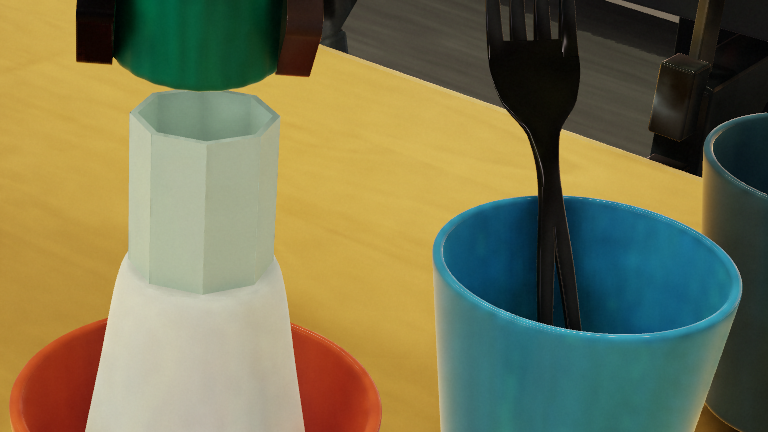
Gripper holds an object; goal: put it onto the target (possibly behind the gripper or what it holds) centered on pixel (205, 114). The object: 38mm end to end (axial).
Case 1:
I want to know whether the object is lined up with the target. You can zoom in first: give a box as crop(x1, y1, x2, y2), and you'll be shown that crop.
crop(0, 0, 310, 310)
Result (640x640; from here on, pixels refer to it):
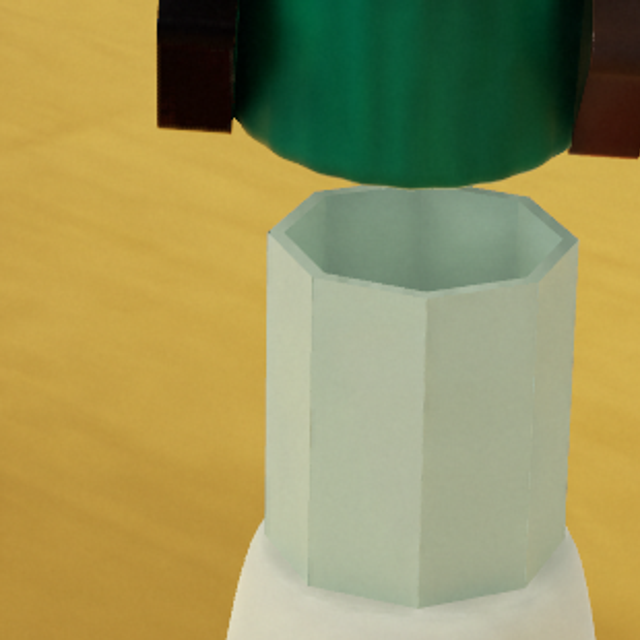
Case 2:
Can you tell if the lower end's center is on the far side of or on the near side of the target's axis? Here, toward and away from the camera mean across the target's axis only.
Far side
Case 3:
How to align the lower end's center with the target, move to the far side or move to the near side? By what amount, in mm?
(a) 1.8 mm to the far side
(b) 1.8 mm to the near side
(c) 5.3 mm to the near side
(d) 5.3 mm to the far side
c
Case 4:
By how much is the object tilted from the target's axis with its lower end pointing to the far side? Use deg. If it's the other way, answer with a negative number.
8
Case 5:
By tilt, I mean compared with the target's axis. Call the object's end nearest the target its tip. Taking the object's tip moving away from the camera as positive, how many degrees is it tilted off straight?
8°
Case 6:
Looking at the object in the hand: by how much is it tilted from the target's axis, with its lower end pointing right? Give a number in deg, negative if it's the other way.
-1
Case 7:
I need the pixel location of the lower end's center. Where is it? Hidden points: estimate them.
(408, 106)
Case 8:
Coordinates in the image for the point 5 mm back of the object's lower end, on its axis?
(410, 59)
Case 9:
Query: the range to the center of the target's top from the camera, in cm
34.2 cm
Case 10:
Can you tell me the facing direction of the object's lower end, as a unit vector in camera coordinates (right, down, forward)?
[-0.10, 0.83, 0.55]
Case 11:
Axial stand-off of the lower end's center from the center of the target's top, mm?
10.8 mm
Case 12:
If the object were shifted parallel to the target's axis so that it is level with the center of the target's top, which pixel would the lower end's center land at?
(405, 213)
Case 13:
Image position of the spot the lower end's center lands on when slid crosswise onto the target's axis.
(427, 128)
